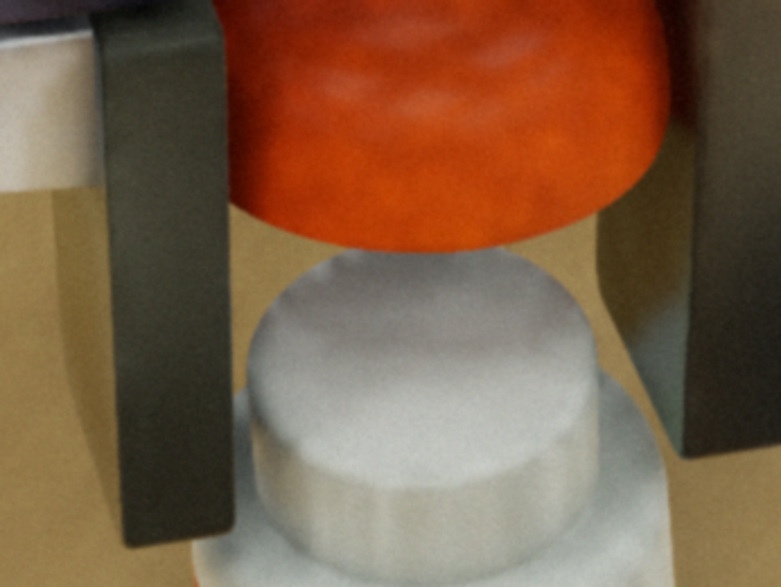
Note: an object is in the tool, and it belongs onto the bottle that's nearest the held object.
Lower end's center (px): (422,119)
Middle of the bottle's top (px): (420,352)
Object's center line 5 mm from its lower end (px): (421,47)
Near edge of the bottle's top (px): (427,482)
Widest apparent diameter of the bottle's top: 347 px
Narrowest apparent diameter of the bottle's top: 247 px
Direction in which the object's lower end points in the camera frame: [0.01, 0.74, 0.67]
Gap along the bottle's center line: 15.0 mm
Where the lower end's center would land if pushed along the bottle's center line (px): (430,297)
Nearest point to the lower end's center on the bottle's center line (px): (411,174)
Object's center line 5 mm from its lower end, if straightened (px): (419,56)
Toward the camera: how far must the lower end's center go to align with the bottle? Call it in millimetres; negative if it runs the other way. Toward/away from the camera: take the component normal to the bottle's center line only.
4.8
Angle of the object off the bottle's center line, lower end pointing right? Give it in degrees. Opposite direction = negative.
-2.2
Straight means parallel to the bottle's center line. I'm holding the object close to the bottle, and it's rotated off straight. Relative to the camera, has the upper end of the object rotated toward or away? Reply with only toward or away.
away
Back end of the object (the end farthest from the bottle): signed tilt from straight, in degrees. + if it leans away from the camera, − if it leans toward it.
9.4°
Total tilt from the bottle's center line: 9.7 deg
